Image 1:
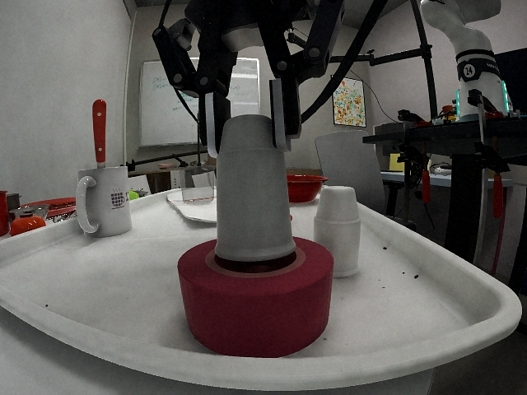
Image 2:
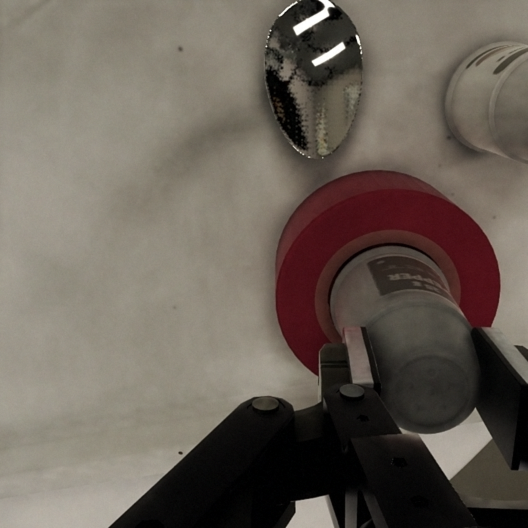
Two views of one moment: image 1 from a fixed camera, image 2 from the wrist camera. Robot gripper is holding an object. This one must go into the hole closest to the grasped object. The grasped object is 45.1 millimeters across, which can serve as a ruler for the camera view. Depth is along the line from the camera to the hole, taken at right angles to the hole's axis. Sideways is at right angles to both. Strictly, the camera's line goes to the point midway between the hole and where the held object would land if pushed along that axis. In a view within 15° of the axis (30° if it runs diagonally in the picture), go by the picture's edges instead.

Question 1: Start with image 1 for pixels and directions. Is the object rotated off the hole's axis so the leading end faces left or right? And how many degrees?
right, 1.1°
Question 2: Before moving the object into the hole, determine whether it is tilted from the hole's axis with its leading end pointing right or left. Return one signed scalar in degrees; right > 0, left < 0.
1.1
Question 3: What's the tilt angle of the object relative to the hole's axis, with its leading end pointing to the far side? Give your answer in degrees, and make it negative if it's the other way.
-5.9
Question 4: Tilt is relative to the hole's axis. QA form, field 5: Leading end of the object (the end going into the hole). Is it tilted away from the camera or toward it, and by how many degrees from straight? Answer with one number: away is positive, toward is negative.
-5.9°
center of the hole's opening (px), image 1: (255, 255)
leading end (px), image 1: (255, 249)
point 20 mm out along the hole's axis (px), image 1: (254, 221)
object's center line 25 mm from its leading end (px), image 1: (252, 205)
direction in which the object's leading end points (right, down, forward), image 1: [0.05, 1.00, 0.04]
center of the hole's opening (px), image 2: (387, 299)
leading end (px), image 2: (389, 302)
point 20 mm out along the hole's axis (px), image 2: (397, 321)
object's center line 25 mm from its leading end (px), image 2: (399, 325)
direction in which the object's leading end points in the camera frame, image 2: [0.07, -0.25, 0.97]
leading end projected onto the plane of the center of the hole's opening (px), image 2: (387, 299)
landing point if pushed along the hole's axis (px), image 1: (255, 255)
